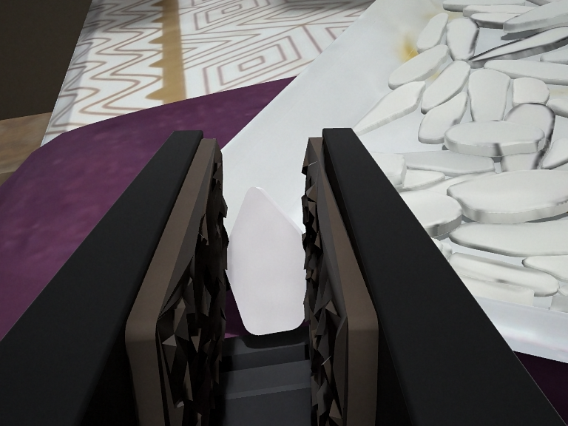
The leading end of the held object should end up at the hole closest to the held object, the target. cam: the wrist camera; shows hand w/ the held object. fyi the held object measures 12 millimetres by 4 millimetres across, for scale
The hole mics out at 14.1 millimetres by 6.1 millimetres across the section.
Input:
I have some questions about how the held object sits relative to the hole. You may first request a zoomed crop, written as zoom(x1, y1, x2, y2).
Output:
zoom(110, 106, 430, 426)
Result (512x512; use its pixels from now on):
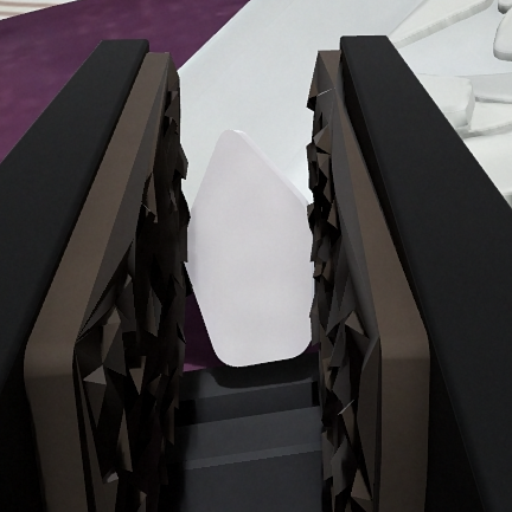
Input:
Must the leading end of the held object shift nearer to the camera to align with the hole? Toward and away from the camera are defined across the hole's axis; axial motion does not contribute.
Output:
Yes
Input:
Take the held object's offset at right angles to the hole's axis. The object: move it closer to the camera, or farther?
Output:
Closer
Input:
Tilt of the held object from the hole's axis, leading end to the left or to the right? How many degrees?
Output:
Left, 1.4 degrees
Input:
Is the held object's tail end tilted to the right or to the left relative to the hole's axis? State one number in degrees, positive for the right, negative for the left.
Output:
1.4
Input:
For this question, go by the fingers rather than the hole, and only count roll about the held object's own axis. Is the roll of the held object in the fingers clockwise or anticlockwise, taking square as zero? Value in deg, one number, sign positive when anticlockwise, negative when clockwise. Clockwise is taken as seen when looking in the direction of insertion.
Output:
-9.9
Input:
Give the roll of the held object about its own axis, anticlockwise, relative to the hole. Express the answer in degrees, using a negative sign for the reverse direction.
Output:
-7.8
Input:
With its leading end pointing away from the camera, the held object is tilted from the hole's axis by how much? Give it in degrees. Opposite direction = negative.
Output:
-6.5
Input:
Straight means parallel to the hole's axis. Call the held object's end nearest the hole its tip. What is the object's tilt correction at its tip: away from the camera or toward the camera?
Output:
The tip needs 6.5° away from the camera.
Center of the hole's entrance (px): [239, 404]
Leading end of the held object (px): [268, 359]
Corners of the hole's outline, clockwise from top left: [165, 403], [317, 381], [319, 405], [156, 430]
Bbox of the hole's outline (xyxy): [156, 381, 319, 430]
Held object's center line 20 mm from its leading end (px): [237, 143]
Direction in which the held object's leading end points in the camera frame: [0.14, 0.99, 0.00]
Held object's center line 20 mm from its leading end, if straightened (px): [233, 145]
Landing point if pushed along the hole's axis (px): [272, 384]
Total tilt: 6.7 degrees
